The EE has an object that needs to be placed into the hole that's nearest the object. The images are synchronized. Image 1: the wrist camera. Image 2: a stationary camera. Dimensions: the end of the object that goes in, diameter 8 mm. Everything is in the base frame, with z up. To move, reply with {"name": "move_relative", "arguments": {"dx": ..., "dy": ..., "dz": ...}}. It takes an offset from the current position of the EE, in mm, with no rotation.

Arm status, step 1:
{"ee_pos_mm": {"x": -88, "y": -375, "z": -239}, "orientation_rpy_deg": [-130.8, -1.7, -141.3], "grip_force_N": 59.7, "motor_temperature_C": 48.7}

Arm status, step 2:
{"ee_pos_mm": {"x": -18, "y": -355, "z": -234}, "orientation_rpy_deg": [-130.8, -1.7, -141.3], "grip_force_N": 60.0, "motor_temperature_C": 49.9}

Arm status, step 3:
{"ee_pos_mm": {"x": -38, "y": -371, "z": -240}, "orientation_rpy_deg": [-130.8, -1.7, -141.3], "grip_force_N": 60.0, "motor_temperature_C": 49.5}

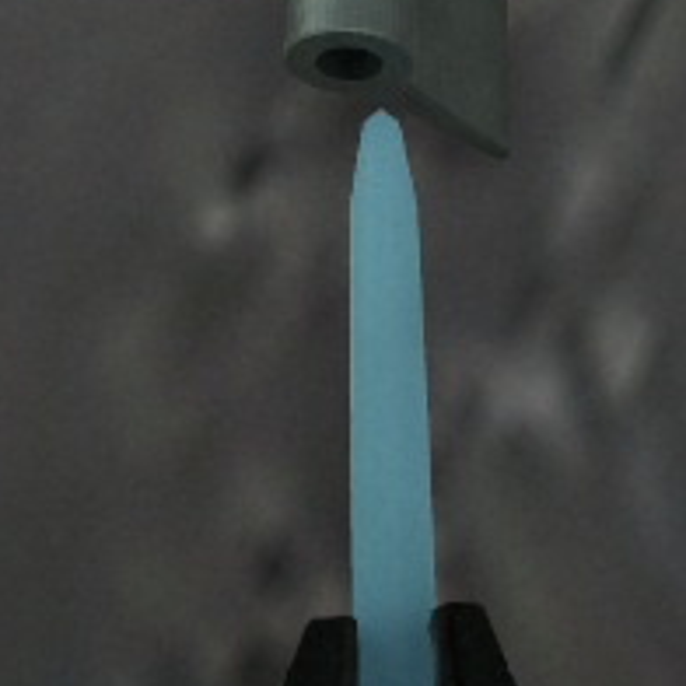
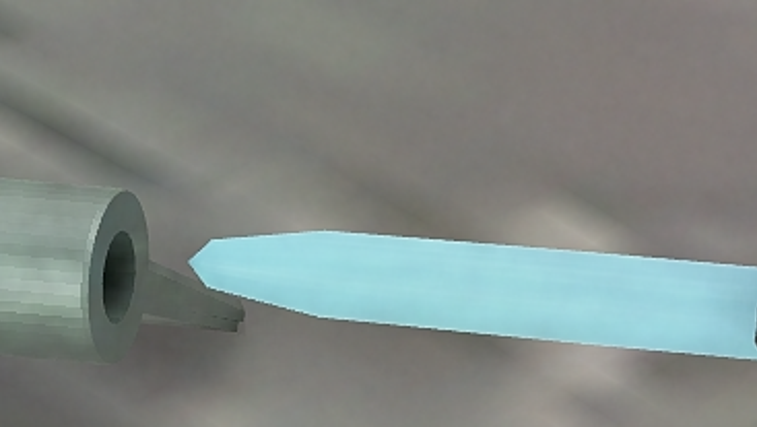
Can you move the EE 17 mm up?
{"name": "move_relative", "arguments": {"dx": 0, "dy": 0, "dz": 17}}
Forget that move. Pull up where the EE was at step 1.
{"x": -88, "y": -375, "z": -239}
